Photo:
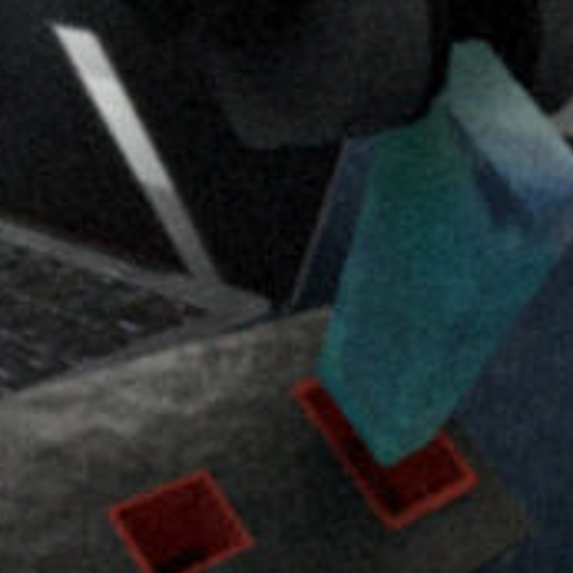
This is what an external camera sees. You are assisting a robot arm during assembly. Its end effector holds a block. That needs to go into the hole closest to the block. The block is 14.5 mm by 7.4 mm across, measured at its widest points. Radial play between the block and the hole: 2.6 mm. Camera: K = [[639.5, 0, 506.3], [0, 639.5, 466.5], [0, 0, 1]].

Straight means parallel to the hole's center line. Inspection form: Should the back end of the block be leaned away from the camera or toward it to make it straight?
The back end should be leaned 6° away from the camera.
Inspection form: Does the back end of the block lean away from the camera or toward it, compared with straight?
The back end leans 6° toward the camera.
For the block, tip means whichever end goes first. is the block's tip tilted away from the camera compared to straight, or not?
yes
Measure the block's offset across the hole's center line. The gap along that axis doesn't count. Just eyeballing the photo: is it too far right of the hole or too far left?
It's too far left.
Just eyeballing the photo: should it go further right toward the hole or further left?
It should go further right.
